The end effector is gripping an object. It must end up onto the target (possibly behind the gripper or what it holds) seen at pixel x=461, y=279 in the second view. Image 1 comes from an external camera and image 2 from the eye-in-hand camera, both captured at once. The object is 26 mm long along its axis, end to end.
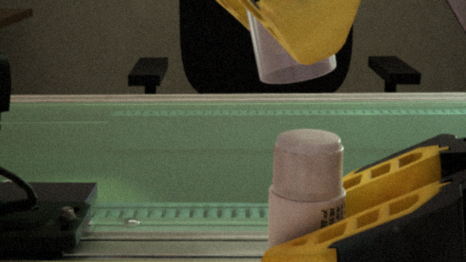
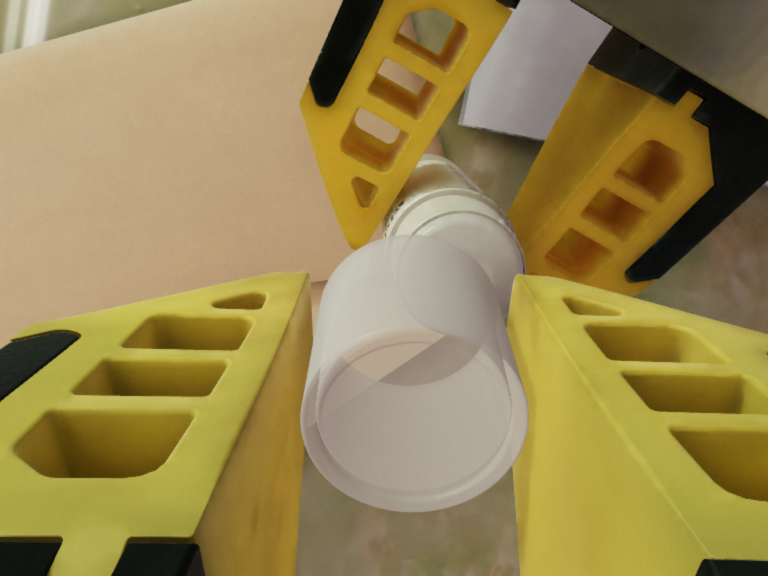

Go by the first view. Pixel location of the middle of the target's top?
(308, 134)
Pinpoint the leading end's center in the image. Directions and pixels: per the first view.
(298, 72)
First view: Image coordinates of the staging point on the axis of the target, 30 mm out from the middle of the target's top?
(310, 41)
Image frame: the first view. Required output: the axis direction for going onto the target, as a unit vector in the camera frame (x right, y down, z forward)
[0.00, 0.97, 0.24]
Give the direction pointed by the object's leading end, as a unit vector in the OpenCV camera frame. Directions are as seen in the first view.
[0.19, 0.94, 0.28]
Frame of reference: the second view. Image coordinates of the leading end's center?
(408, 316)
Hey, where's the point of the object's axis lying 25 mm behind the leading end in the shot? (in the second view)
(414, 420)
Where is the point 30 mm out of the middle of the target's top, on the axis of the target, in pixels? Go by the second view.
(484, 337)
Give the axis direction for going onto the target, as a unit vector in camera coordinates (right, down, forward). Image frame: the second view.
[0.00, -0.26, 0.97]
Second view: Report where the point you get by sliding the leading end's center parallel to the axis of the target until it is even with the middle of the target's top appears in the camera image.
(405, 283)
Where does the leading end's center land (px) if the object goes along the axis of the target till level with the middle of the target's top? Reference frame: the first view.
(297, 128)
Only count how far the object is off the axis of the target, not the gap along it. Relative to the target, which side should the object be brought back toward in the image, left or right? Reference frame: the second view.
Right
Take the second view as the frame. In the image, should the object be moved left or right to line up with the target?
Right
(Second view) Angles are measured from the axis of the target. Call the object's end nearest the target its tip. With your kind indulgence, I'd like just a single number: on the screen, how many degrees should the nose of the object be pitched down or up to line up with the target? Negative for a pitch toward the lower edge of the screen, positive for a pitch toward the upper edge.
-11°
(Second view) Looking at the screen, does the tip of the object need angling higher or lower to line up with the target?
Lower
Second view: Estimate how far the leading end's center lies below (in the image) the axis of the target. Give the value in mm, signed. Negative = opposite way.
+1
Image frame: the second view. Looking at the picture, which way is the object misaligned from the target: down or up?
Down
